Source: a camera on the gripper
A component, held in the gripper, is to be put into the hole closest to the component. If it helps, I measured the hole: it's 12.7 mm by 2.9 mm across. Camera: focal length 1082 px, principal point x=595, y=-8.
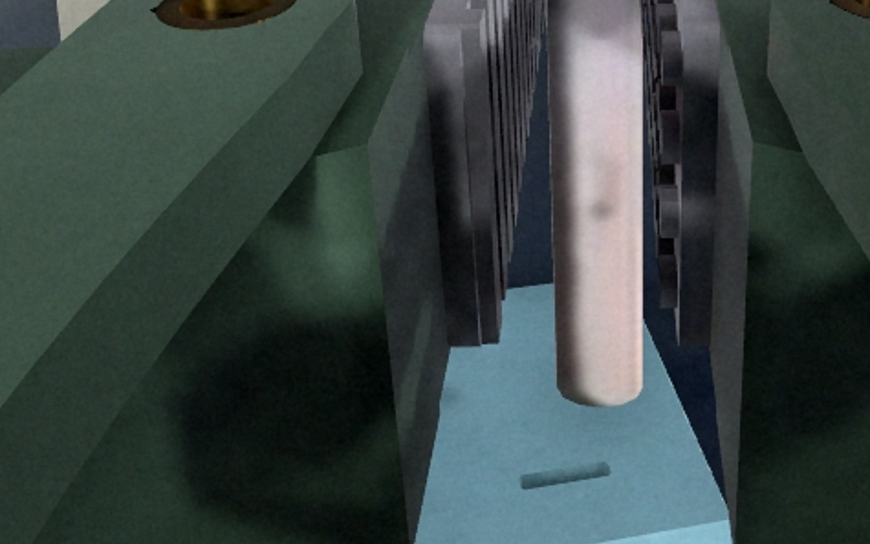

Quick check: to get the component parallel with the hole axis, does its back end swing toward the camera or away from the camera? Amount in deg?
Toward, 1.3°
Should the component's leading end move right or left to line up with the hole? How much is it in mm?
Left, 4.9 mm
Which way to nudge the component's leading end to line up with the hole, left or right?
Left
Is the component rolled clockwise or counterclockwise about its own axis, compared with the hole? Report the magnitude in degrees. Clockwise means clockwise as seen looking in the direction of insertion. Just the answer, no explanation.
Clockwise, 14.0°
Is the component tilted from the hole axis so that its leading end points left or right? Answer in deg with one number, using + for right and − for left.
0.1
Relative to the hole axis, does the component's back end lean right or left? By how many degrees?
Left, 0.1°
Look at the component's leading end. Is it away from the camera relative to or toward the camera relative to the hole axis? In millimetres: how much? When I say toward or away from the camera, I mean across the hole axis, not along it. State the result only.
Toward, 1.9 mm
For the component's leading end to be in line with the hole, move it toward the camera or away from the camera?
Away
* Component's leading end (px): x=599, y=405
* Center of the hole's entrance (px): x=565, y=475
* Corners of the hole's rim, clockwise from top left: x=518, y=475, x=607, y=460, x=612, y=475, x=521, y=490
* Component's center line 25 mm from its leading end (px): x=597, y=236
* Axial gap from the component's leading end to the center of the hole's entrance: 12.9 mm
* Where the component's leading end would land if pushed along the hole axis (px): x=600, y=484
